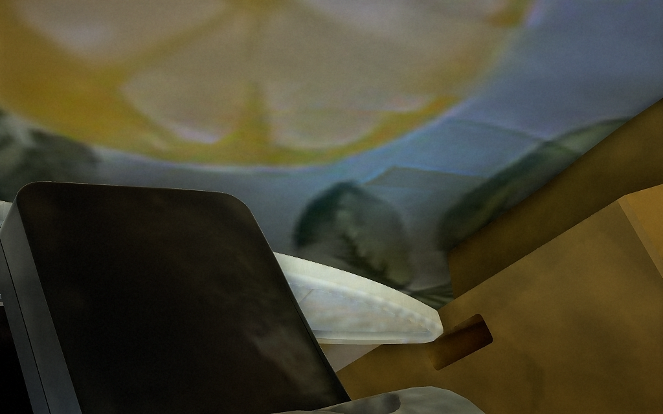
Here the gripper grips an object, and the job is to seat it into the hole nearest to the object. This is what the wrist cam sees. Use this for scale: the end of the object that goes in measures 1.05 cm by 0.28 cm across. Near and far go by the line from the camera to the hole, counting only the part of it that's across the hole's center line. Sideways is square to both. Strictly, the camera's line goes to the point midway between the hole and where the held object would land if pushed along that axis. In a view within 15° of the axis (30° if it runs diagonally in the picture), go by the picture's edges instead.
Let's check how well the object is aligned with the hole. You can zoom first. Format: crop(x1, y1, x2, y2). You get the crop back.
crop(220, 74, 560, 414)
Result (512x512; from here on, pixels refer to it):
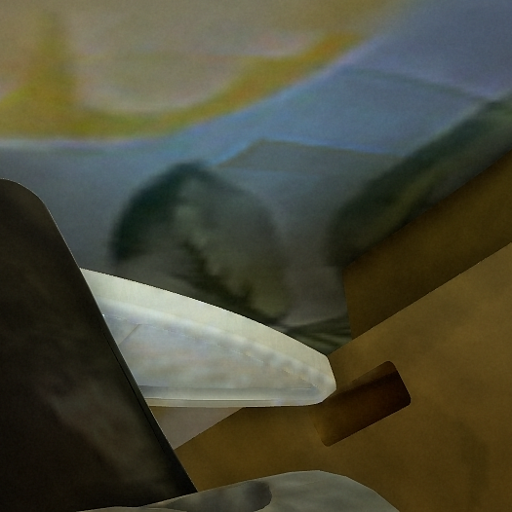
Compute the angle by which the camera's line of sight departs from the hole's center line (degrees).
46°
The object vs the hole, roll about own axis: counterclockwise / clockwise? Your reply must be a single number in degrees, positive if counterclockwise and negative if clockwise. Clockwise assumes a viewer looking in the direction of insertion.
10
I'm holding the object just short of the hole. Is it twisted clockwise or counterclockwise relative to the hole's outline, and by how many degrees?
Counterclockwise, 10 degrees.
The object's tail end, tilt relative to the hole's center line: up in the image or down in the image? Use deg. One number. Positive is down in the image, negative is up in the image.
-22
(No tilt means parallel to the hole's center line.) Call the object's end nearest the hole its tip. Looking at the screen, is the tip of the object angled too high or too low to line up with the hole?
Too low
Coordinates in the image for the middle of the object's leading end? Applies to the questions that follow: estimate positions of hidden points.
[326, 382]
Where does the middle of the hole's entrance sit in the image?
[356, 405]
